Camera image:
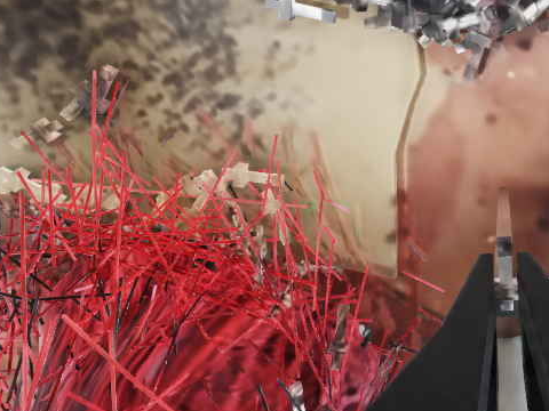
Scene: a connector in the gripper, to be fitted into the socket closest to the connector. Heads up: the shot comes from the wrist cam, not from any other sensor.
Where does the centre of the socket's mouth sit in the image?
(505, 307)
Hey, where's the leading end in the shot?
(507, 308)
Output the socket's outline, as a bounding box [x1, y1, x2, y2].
[487, 298, 523, 317]
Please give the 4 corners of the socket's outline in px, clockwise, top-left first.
(487, 299), (522, 298), (523, 316), (487, 317)
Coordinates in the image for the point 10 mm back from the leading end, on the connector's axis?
(505, 275)
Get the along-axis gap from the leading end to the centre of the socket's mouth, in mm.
2.2
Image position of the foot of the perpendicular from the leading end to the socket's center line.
(504, 300)
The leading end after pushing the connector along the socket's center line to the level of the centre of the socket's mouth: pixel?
(507, 315)
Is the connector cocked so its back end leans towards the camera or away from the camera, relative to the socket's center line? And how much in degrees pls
1.5° away
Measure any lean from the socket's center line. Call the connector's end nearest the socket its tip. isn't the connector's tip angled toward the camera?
yes
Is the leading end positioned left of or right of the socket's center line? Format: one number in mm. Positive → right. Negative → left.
0.5
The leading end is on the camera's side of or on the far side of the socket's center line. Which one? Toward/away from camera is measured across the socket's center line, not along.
camera's side
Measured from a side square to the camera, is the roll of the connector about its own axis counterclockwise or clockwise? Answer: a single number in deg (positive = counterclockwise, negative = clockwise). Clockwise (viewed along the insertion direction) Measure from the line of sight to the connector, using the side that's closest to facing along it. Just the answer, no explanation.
0.1
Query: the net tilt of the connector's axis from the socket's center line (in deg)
1.6
